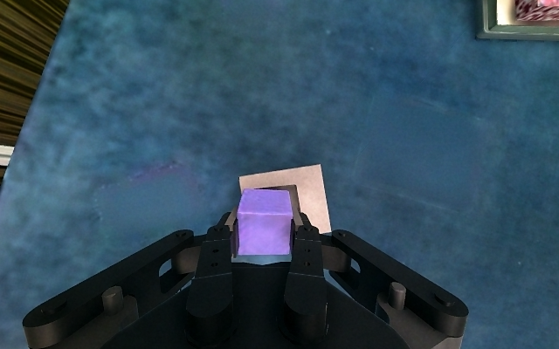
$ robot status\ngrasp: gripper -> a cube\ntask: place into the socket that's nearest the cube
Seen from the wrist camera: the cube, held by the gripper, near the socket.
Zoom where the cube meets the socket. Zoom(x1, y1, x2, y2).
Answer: zoom(190, 120, 330, 260)
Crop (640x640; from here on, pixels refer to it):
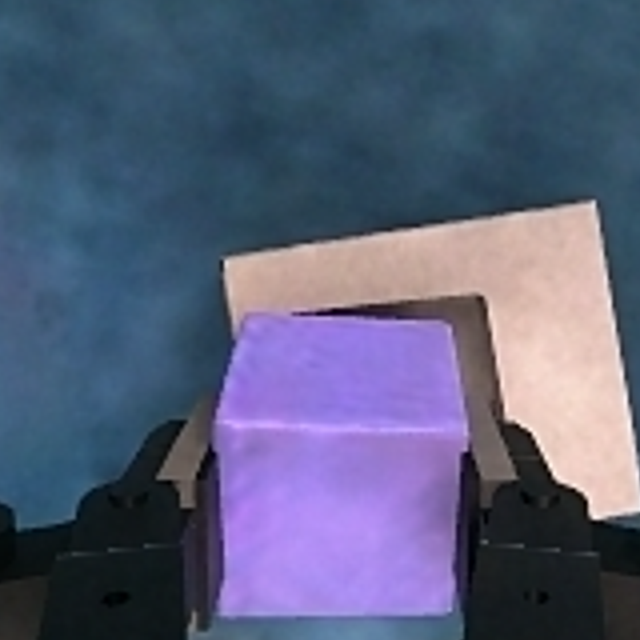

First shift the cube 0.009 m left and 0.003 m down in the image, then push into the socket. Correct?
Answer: No. That move goes the wrong way. Tilt the cube's rear end 27 degrees up in the image, pivoting on its leading end. Roll it 10 degrees counterclockwise, as seen from its rear end. Move the cube 0.009 m right and 0.003 m down in the image. Then push it straight in.

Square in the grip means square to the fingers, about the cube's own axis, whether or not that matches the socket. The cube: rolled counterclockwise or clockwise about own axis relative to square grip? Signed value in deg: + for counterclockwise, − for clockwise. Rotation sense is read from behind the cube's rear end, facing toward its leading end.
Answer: 0

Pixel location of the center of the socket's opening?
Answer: (396, 401)

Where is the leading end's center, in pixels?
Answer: (345, 397)

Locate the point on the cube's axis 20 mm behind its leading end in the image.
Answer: (343, 465)

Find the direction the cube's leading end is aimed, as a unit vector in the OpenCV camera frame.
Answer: [-0.04, -0.40, 0.91]

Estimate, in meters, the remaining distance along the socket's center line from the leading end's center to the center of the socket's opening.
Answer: Can't tell exactly when looking along the axis: roughly 0.003 to 0.023 m. A side view would help.

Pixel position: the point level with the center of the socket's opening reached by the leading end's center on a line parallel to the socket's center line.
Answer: (350, 387)

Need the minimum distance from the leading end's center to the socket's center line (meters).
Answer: 0.010
